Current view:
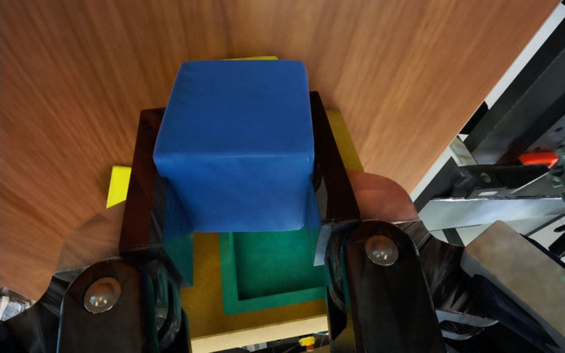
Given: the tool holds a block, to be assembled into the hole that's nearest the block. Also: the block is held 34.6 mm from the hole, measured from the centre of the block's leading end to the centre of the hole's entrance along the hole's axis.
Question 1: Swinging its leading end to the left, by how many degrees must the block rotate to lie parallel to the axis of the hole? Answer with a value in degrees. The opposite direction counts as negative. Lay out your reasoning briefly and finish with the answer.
Leading end at (249, 184)
30 mm back along its center line: (237, 101)
If it were straight, that would be at (237, 104)
The difference has a component of 0.2 px to the left
At about 4.86 px/mm, that's 0.2 / 4.86 = 0.0 mm
Its tail end leans asin(0.0 / 30) = 0° that way
Answer: 0
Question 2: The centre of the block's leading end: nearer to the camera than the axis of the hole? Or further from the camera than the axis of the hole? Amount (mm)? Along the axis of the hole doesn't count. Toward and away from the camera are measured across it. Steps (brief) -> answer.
Leading end at (249, 184), hole at (277, 243)
Gap along the axis ≈ 34.6 mm
Pushed straight in, it lands at (256, 234)
Its miss has a component of 10.7 px further from the camera
Scale that way ≈ 2.5 px/mm
Offset = 10.7 / 2.5 = 4.3 mm
Answer: 4.3 mm further
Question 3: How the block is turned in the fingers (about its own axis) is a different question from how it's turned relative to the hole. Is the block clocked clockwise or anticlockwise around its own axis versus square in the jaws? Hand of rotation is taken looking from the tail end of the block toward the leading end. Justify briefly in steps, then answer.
Across its leading end, its midline runs from (196, 184) to (301, 183)
Square in the fingers, that would run from (196, 191) to (300, 177)
So it's rolled about 8° clockwise
Answer: Clockwise
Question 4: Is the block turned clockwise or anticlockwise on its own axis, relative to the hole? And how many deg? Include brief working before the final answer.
Across its leading end, its midline runs from (196, 184) to (301, 183)
Matched to the hole, that would run from (196, 191) to (300, 177)
So it's rolled about 9° clockwise
Answer: 9° clockwise
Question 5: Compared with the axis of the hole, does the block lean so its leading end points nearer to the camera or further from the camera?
Nearer
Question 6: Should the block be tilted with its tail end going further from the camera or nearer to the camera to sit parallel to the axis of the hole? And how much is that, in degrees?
2° nearer
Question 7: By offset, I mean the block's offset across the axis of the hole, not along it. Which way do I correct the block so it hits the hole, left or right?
right
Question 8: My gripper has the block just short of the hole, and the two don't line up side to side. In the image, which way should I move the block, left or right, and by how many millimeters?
Right, 7.4 mm
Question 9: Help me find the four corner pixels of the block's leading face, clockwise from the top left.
(204, 144), (298, 143), (304, 233), (188, 234)
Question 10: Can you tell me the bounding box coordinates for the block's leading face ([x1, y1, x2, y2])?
[188, 143, 304, 234]
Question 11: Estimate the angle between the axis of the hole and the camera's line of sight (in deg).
23
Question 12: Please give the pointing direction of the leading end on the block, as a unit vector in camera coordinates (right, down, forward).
[0.00, 0.59, 0.81]
